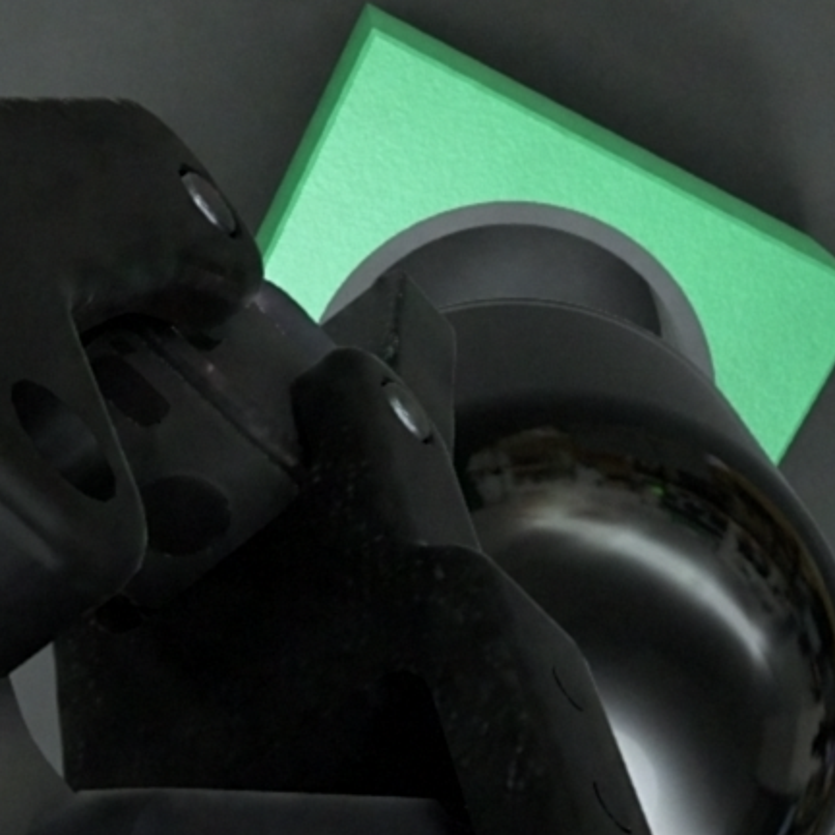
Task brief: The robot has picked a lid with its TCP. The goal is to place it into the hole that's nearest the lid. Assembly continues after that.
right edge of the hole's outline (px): [695, 408]
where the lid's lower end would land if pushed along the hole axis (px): [451, 340]
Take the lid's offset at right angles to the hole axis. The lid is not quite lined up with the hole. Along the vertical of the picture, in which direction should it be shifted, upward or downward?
Downward
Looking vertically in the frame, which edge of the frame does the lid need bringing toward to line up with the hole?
The bottom edge
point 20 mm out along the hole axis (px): [521, 450]
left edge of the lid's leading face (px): [234, 575]
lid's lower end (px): [509, 566]
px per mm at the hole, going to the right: 7.0
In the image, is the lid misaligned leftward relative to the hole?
Yes
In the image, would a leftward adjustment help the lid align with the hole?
No
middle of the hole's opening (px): [509, 412]
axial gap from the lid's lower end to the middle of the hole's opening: 97.6 mm
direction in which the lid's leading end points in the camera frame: [-0.10, -0.37, 0.93]
